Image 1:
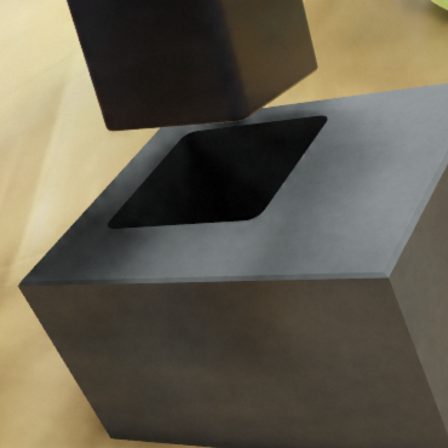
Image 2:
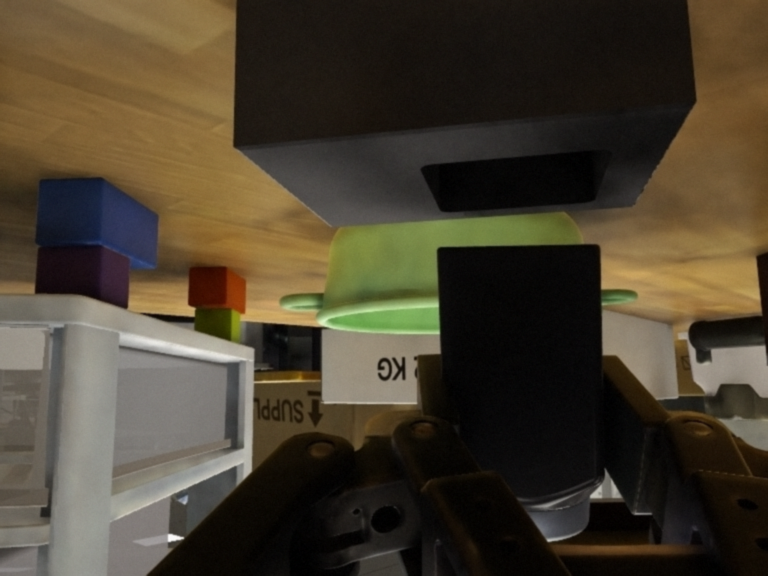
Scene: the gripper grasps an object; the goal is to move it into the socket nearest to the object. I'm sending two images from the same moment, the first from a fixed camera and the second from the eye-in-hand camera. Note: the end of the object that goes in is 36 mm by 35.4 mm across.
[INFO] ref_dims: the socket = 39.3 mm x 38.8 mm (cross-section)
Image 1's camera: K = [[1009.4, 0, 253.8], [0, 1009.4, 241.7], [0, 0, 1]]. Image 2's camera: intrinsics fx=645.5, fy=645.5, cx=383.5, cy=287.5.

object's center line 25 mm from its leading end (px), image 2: (517, 347)
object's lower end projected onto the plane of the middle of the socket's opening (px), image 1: (236, 148)
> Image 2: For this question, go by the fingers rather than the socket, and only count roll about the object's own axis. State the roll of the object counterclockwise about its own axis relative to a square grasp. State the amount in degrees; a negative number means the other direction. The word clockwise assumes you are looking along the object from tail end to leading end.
+11
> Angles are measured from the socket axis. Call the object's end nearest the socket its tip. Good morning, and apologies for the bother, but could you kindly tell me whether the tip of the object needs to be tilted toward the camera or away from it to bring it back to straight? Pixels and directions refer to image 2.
Away
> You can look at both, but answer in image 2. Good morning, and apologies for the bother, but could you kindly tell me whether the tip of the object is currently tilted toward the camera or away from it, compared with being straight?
Toward
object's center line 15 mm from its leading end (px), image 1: (197, 31)
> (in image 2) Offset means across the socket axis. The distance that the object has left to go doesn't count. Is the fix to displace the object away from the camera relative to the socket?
No
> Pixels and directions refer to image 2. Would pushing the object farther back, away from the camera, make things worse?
Yes
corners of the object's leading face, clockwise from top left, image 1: (101, 133), (191, 82), (323, 67), (244, 122)
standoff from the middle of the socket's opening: 12.4 mm
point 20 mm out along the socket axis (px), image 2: (518, 270)
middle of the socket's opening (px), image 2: (514, 185)
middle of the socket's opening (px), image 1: (218, 171)
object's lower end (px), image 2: (517, 245)
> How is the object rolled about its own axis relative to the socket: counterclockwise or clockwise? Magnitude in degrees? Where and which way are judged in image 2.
0 degrees
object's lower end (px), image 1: (214, 100)
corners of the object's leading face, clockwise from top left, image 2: (435, 247), (602, 243), (585, 244), (451, 246)
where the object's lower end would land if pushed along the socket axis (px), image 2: (514, 196)
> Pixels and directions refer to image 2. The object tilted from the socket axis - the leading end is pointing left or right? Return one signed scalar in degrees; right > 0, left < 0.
+2
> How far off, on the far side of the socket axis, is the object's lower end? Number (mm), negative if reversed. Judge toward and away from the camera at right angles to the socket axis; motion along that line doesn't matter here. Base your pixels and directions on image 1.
+6.8
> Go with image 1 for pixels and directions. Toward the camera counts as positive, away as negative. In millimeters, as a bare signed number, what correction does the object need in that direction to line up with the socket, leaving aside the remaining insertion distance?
6.8
